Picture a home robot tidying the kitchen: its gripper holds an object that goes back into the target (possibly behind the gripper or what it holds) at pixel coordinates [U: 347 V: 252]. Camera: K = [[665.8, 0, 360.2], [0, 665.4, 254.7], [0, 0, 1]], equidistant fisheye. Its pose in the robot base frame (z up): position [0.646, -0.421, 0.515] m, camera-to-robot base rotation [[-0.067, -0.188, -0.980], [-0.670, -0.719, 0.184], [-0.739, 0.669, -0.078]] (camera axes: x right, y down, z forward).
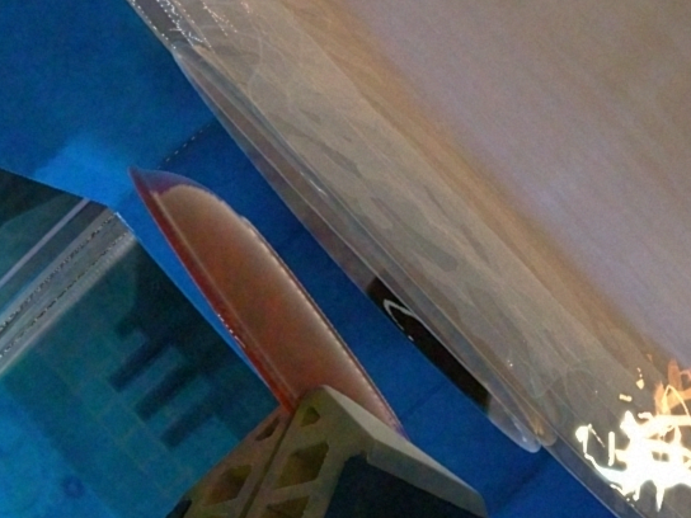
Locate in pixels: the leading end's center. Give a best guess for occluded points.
(322, 333)

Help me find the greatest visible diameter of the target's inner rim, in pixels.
506

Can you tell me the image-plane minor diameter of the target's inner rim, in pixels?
37

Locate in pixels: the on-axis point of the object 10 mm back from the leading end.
(296, 352)

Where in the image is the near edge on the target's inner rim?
(356, 225)

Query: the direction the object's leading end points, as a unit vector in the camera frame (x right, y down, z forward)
[0.80, -0.58, 0.18]

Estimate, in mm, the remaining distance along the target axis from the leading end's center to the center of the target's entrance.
21.4 mm

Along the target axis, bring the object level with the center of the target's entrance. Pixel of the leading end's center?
(373, 287)

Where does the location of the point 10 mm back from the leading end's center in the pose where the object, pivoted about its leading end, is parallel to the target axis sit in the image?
(299, 355)

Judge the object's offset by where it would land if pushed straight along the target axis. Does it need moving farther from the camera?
No.

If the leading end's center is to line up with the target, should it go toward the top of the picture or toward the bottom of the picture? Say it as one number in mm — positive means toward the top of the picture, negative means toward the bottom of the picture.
13.0

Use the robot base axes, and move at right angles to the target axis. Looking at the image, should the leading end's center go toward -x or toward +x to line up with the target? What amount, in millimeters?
18.9 mm +x

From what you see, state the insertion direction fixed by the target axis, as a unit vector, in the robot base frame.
[0.00, 0.00, -1.00]

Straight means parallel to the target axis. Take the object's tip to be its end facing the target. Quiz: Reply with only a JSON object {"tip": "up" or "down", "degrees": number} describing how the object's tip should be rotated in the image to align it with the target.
{"tip": "up", "degrees": 6}

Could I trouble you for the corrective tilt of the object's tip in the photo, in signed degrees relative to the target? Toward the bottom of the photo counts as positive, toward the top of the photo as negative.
-6°

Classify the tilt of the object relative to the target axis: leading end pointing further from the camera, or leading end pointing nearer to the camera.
further

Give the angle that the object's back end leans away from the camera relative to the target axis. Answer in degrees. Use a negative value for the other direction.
-6
